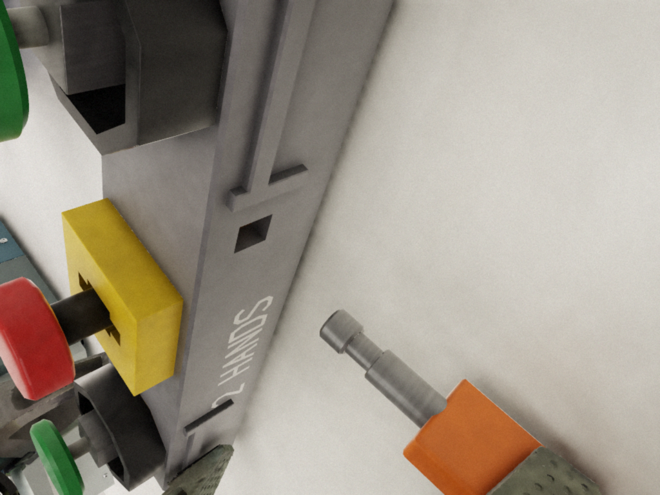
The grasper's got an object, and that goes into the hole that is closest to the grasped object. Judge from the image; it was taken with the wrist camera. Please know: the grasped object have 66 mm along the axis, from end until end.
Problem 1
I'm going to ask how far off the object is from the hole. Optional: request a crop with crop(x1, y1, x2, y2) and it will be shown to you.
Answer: crop(170, 110, 520, 460)
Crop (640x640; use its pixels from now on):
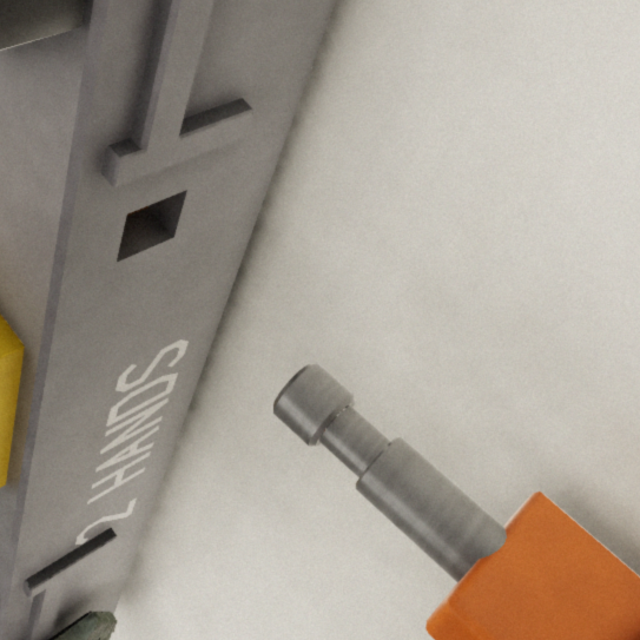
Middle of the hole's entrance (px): [151, 226]
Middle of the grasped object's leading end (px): [293, 385]
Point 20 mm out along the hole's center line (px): [247, 336]
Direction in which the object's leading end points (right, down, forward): [-0.73, -0.62, 0.29]
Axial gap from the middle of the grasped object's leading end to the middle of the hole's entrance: 28.6 mm
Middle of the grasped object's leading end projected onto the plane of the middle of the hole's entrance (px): [151, 224]
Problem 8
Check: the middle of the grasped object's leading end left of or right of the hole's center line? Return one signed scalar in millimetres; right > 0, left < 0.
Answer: 0.2
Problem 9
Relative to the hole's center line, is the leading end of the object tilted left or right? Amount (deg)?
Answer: Left, 7°
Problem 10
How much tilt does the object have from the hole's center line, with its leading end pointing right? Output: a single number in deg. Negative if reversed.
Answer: -7
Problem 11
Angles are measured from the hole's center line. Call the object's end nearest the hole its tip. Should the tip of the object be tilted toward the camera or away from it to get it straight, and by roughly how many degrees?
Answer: Away from the camera, 4°
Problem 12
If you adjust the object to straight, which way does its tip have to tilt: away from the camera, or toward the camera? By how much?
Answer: Away from the camera, 4 degrees
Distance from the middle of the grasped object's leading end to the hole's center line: 0.4 mm
